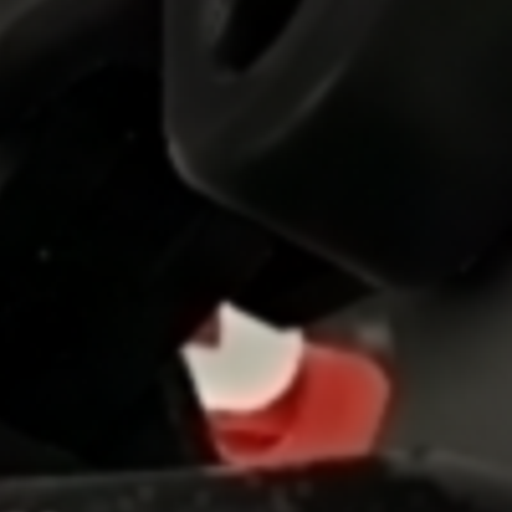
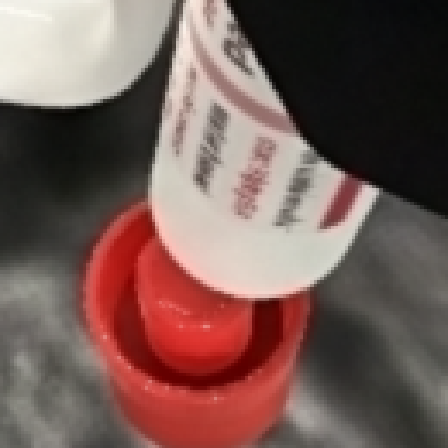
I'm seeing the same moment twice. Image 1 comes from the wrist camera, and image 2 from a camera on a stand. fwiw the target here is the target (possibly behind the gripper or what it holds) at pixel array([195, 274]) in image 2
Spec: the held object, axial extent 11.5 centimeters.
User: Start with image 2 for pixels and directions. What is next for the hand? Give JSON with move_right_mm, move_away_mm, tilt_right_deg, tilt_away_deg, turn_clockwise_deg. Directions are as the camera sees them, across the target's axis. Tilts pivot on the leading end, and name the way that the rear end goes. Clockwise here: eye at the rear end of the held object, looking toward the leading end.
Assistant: {"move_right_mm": -4.8, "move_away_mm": -5.5, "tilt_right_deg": -6, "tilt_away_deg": 3, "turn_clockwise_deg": 0}
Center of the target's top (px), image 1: [227, 392]
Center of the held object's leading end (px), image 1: [248, 347]
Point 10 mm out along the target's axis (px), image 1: [178, 382]
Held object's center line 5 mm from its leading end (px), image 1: [226, 343]
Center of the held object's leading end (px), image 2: [253, 199]
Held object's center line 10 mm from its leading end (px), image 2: [267, 160]
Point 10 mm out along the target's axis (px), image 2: [192, 233]
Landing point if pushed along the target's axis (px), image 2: [253, 209]
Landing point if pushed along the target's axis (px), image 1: [259, 349]
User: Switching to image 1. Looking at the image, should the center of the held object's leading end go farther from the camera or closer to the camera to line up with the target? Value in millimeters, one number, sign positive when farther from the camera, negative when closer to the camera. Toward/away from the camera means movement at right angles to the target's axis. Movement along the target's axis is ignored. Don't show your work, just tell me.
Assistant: +3.7
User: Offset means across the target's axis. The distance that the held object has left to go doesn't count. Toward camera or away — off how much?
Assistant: 3.7 mm toward the camera.
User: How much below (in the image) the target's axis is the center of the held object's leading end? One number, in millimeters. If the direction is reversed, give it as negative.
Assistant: -6.4
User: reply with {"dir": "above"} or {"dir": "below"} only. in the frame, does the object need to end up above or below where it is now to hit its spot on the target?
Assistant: {"dir": "below"}
